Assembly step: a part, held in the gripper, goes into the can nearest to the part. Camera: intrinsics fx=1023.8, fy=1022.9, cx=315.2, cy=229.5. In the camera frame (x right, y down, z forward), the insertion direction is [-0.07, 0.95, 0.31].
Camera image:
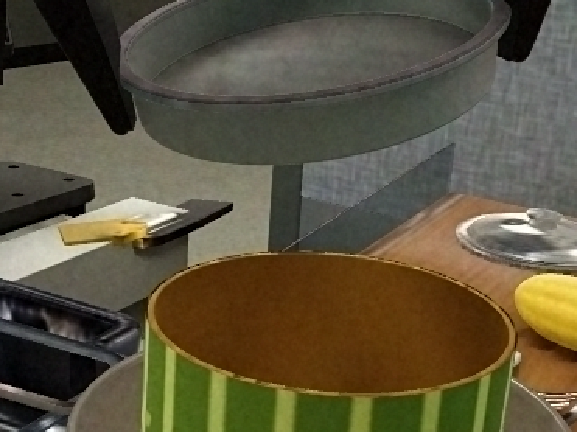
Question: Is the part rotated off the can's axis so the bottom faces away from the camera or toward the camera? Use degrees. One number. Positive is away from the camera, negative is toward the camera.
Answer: 12.6

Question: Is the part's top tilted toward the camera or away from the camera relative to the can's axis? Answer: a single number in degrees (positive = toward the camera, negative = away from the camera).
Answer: 12.6

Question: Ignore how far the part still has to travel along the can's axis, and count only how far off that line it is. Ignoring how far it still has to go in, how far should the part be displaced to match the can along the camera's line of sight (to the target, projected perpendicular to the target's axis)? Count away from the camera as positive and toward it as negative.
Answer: -5.1 mm

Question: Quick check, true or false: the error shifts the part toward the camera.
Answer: False

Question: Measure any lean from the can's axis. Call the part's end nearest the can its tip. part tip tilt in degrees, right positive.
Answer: 11.3

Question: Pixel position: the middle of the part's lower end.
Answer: [316, 84]

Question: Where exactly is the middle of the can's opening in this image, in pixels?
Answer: [331, 312]

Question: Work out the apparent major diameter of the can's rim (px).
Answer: 357

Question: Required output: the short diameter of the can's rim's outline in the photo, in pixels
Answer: 137

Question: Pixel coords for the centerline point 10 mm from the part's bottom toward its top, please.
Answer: [307, 26]

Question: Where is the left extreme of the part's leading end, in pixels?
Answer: [142, 103]

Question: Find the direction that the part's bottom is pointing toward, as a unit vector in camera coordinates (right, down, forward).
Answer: [0.13, 0.86, 0.50]

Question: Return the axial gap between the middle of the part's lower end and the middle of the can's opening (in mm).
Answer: 38.0

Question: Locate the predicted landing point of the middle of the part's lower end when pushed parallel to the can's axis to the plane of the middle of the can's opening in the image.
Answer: [300, 298]

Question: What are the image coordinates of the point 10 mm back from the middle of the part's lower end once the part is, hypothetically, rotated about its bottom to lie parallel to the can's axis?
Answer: [320, 23]
